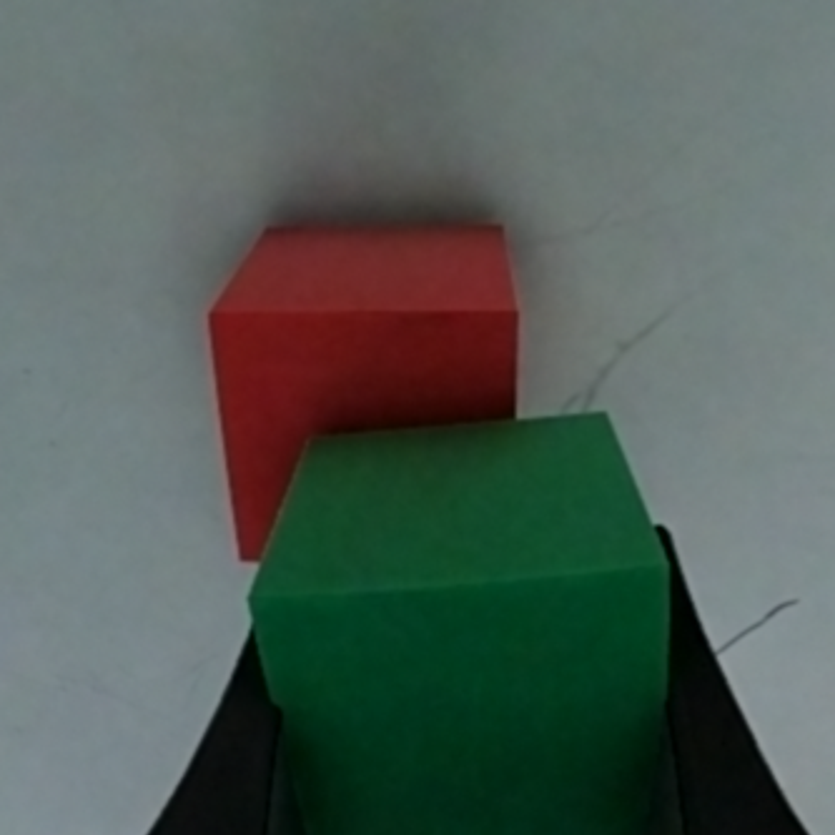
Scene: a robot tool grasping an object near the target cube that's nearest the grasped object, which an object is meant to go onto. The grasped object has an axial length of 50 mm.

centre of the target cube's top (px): (366, 448)
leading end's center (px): (470, 554)
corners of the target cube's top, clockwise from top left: (204, 311), (520, 309), (512, 567), (238, 564)
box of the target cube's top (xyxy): [204, 309, 520, 567]
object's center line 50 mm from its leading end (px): (473, 743)
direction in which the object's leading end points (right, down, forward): [0.02, -0.29, 0.96]
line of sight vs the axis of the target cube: 30 degrees
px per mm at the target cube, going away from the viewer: 5.1
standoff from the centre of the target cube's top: 4 mm
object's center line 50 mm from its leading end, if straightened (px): (474, 772)
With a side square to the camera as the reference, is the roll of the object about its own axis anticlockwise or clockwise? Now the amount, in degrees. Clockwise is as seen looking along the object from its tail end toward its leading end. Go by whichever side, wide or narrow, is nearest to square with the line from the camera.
anticlockwise, 4 degrees
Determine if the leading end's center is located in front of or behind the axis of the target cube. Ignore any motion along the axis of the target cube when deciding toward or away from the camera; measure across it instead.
behind
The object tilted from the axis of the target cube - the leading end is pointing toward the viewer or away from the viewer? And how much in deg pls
away, 6 degrees
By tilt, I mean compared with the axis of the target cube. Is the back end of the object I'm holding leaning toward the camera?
Yes.
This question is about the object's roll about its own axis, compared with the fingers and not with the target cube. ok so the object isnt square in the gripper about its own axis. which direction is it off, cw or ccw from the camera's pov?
ccw
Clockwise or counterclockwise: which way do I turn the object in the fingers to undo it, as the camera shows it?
clockwise
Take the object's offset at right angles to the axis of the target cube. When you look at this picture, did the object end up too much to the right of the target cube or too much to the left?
right
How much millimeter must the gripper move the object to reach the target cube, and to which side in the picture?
19 mm to the left
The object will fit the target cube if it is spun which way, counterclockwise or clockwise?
clockwise
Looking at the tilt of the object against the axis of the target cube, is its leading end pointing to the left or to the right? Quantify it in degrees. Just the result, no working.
right, 1 degree
